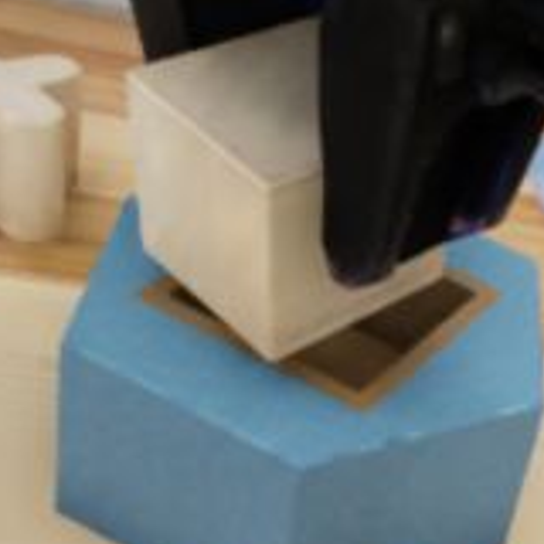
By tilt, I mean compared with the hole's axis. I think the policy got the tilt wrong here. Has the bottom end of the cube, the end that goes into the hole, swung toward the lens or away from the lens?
away
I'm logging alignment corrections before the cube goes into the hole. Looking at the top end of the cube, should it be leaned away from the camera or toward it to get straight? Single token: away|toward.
away
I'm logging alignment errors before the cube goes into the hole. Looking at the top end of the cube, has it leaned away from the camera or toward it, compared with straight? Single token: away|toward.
toward
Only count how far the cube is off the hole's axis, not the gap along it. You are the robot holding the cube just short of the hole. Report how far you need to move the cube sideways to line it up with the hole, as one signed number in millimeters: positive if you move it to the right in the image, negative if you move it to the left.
+5.4 mm
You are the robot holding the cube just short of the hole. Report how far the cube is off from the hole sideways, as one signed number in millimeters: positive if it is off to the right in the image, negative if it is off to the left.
-5.4 mm
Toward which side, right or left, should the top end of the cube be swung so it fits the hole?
right
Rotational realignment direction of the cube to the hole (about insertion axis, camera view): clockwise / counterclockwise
counterclockwise
